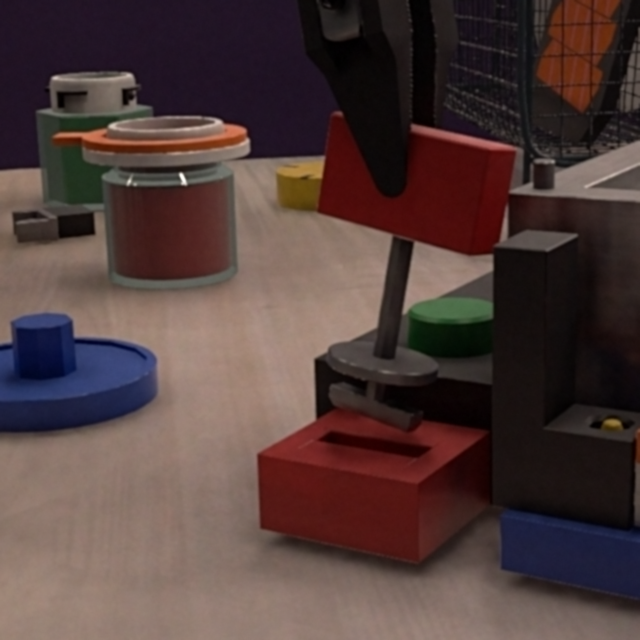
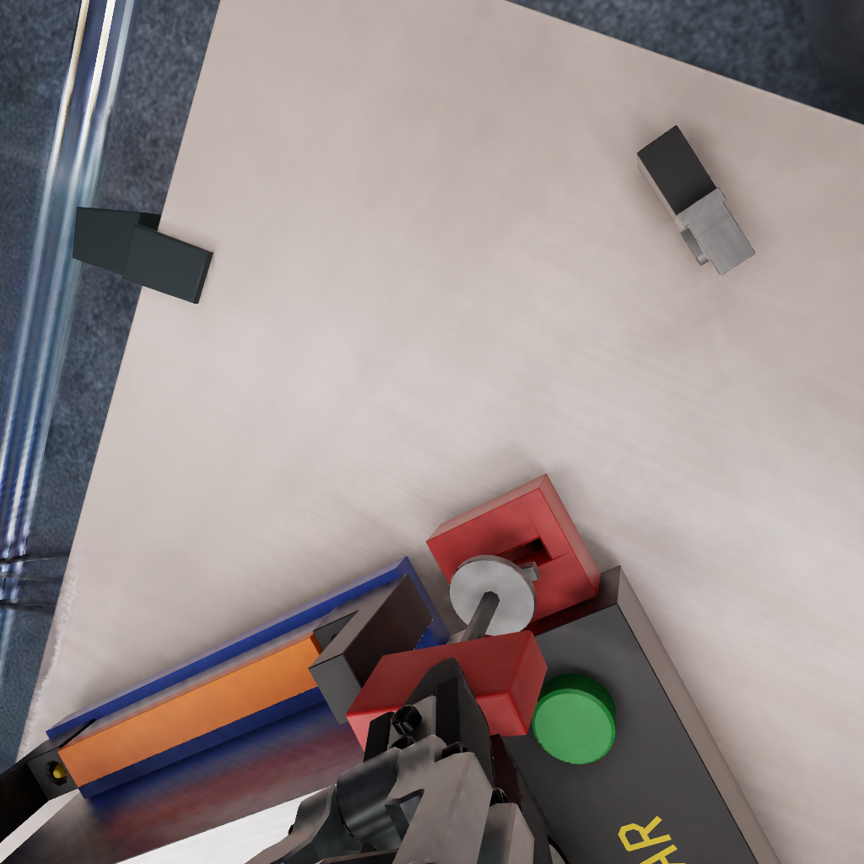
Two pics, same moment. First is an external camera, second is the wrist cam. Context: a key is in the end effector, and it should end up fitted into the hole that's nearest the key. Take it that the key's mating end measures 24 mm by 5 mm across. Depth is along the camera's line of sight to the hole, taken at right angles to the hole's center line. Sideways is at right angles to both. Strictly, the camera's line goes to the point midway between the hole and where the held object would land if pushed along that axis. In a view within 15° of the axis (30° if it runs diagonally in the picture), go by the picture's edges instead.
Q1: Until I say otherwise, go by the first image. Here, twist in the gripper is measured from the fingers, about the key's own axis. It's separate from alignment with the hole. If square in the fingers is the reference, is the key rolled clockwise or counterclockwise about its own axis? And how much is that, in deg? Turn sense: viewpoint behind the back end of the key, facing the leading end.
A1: Clockwise, 7.1°
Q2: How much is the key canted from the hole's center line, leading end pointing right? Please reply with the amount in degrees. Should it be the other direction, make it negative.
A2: -10.3
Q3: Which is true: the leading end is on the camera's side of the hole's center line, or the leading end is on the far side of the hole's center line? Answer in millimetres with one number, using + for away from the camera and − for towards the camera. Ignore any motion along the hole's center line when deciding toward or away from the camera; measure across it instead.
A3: -0.1
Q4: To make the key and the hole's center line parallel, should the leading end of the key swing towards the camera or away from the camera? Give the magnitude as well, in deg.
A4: Away, 1.8°
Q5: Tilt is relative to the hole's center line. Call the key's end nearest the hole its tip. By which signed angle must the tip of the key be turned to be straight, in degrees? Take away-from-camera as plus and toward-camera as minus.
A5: +1.8°
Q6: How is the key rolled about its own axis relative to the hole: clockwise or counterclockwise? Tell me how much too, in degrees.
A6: Clockwise, 8.4°
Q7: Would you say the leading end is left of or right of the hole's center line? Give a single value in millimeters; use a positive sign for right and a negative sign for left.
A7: +0.2
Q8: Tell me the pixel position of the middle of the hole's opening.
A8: [372, 443]
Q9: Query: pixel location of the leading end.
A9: [373, 418]
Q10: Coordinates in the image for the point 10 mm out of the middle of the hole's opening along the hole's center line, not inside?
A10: [372, 402]
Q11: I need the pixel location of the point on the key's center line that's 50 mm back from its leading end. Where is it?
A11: [408, 208]
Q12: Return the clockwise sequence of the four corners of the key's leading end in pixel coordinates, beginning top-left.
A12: [328, 404], [340, 402], [419, 432], [408, 435]
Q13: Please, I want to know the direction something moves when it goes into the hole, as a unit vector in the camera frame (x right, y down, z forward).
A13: [0.03, 0.97, 0.25]
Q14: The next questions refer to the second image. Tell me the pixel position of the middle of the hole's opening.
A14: [507, 565]
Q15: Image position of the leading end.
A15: [503, 572]
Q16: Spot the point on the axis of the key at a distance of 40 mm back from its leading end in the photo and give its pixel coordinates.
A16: [466, 651]
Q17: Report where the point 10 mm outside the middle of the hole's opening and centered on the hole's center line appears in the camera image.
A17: [501, 576]
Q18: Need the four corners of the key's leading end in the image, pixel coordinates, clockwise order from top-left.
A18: [467, 573], [535, 558], [541, 571], [472, 585]
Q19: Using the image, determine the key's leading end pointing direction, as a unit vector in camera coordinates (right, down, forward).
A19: [0.33, -0.35, 0.88]
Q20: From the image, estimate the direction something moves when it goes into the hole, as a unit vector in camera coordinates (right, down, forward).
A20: [0.27, -0.19, 0.94]
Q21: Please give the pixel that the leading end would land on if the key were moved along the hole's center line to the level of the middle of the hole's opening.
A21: [507, 565]
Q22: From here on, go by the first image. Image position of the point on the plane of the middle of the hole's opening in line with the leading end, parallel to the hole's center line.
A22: [373, 443]
